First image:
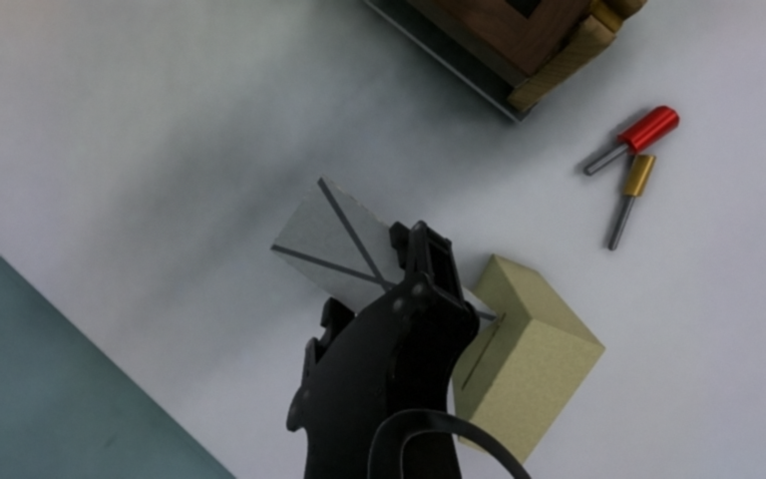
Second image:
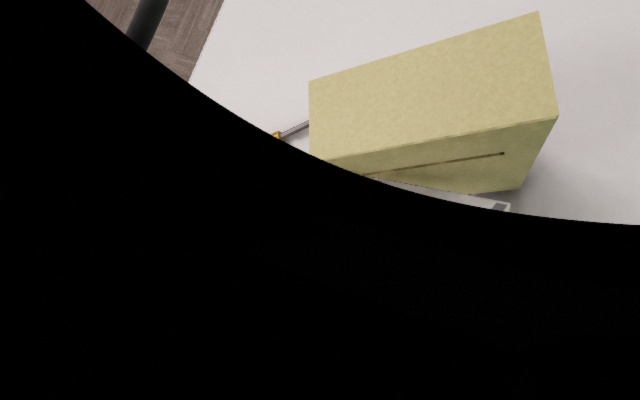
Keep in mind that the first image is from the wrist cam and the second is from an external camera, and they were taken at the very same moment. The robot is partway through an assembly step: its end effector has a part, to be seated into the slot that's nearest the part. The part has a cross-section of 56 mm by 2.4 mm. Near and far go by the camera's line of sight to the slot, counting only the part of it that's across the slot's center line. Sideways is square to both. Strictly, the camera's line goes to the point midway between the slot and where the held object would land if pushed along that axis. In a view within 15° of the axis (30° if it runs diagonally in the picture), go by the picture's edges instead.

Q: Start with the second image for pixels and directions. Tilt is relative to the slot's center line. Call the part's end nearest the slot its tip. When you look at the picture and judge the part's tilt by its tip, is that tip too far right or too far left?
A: The tip is too far right.

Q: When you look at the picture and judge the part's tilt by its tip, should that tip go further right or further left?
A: The tip should go further left.

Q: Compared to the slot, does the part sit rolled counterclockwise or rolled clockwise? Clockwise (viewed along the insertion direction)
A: clockwise

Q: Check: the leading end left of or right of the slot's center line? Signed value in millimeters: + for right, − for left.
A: +2

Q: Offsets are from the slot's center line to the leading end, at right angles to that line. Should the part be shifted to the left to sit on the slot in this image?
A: Yes

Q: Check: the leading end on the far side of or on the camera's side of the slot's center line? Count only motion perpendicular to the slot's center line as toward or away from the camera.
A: far side

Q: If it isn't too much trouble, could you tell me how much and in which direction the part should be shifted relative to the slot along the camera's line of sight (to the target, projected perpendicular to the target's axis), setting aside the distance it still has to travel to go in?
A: 4 mm toward the camera
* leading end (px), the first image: (464, 344)
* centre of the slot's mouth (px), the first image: (482, 353)
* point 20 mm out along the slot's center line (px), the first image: (450, 339)
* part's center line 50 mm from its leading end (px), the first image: (400, 295)
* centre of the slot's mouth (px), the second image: (427, 165)
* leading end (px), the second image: (435, 189)
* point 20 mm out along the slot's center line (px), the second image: (432, 212)
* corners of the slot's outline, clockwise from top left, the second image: (361, 173), (506, 151), (505, 154), (363, 175)
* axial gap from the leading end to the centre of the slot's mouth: 10 mm
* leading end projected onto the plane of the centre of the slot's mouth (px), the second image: (433, 167)
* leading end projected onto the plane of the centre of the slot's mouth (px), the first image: (480, 350)

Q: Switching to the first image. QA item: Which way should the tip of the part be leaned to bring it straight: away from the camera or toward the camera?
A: The tip should be leaned 12° toward the camera.

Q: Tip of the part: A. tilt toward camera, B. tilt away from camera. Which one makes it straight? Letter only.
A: A
